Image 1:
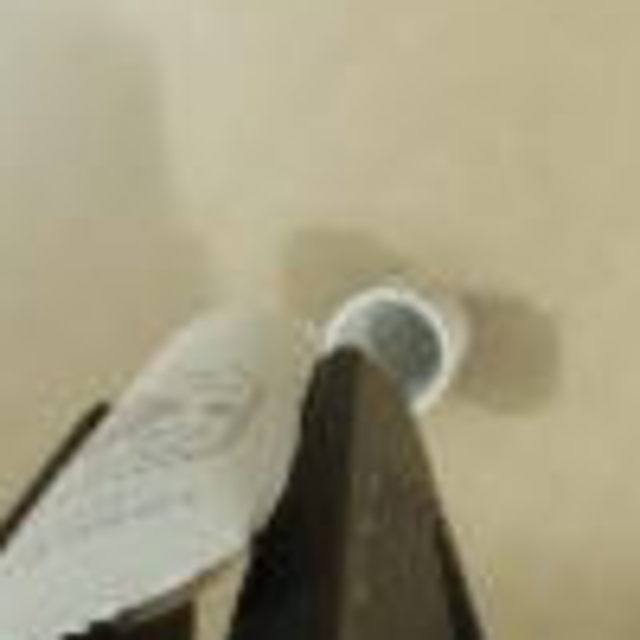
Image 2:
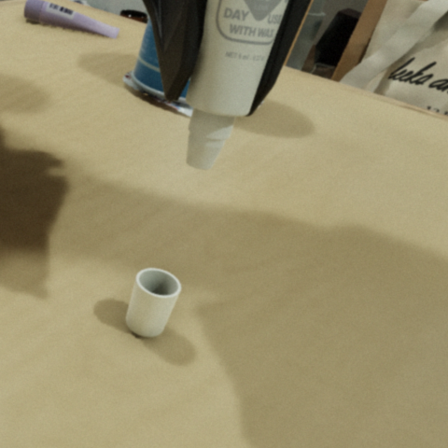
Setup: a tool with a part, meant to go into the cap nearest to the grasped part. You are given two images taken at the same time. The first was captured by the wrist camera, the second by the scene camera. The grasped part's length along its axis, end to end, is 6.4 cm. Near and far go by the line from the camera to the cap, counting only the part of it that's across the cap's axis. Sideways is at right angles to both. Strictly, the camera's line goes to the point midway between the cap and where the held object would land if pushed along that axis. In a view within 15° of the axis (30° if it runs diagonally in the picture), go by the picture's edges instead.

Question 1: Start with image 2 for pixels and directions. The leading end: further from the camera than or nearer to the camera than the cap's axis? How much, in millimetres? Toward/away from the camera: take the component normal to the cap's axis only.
Nearer, 7.0 mm
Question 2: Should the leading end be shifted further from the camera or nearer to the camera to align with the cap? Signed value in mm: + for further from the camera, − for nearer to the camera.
+7.0
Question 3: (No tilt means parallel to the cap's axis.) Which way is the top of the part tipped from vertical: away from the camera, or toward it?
away
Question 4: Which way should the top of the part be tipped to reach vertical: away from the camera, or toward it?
toward
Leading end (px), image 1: (293, 352)
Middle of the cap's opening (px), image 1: (387, 354)
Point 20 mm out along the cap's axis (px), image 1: (351, 383)
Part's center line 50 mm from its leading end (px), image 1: (117, 554)
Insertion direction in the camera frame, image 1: [0.21, -0.04, 0.98]
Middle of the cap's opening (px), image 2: (158, 282)
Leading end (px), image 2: (198, 166)
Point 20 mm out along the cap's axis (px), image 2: (175, 232)
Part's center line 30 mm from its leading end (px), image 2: (234, 44)
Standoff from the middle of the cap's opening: 45.5 mm
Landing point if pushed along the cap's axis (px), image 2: (155, 295)
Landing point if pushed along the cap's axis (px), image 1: (387, 293)
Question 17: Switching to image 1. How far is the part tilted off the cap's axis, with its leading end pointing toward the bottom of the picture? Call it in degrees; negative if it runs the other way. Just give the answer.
-6
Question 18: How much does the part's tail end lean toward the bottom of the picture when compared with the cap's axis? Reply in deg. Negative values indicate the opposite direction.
+6
